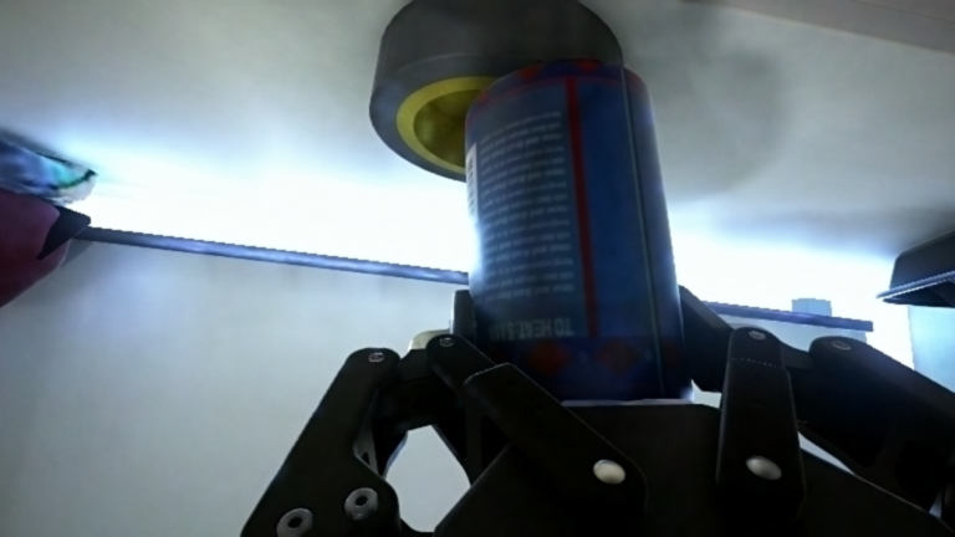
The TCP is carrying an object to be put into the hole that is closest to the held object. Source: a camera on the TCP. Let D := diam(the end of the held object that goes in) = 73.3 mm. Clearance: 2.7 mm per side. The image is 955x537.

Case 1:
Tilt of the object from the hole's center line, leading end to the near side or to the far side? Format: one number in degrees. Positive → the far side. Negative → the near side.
1.3
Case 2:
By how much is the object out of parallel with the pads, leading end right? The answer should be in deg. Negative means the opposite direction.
-0.6
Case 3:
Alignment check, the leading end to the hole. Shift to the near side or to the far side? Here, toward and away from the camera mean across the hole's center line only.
Far side
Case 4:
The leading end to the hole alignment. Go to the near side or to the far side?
Far side
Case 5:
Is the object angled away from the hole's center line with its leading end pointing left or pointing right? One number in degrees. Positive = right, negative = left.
-7.7
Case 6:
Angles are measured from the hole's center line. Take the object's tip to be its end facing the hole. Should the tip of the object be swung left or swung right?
It should be swung right.
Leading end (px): [554, 120]
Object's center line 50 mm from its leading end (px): [564, 237]
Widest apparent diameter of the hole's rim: 162 px
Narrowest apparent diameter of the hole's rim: 83 px
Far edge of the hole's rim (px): [494, 173]
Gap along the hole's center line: 9 mm
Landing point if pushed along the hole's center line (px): [556, 101]
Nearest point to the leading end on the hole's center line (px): [491, 155]
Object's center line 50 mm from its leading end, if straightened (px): [546, 238]
